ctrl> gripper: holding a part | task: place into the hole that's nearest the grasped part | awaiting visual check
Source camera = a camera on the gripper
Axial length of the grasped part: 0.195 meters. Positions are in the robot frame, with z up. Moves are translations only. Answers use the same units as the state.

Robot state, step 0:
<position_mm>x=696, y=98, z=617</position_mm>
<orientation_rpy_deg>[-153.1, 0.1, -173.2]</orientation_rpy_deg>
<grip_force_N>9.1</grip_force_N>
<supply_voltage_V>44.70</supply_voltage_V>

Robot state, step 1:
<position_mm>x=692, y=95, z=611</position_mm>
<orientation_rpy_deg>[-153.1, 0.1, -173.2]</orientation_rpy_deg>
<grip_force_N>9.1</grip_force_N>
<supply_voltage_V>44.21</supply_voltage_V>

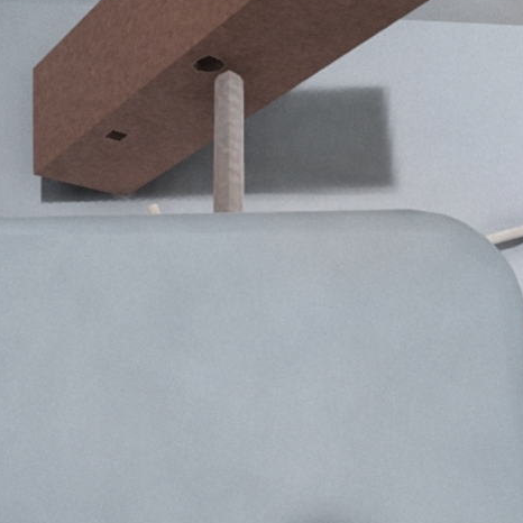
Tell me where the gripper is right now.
x=692, y=95, z=611
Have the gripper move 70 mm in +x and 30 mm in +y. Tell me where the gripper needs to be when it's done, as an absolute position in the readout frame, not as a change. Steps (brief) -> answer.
Now at x=692, y=95, z=611
Move by x=70, y=30, z=0
x: 692 + 70 = 762
y: 95 + 30 = 125
z: 611 + 0 = 611
Final answer: x=762, y=125, z=611
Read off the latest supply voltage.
44.21 V
